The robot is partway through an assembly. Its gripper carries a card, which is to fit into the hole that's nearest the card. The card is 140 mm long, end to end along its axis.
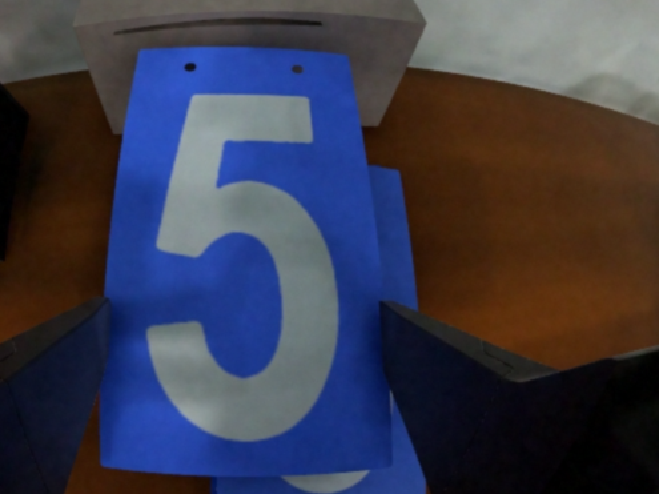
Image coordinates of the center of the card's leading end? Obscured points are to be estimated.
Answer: [243, 46]
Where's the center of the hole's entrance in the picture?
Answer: [218, 22]
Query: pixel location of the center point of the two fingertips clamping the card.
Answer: [241, 318]
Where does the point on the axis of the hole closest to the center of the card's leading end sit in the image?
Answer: [219, 40]
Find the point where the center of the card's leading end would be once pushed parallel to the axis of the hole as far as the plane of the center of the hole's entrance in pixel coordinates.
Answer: [241, 27]
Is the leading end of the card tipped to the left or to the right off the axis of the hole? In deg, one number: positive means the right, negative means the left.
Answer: 3
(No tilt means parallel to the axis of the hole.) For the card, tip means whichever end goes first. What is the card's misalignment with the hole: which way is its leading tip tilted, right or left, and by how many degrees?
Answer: Right, 3 degrees
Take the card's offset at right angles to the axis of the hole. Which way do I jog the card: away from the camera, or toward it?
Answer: toward
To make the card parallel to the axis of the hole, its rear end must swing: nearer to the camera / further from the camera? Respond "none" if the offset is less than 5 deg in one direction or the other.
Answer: none
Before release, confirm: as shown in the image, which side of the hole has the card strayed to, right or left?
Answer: Right
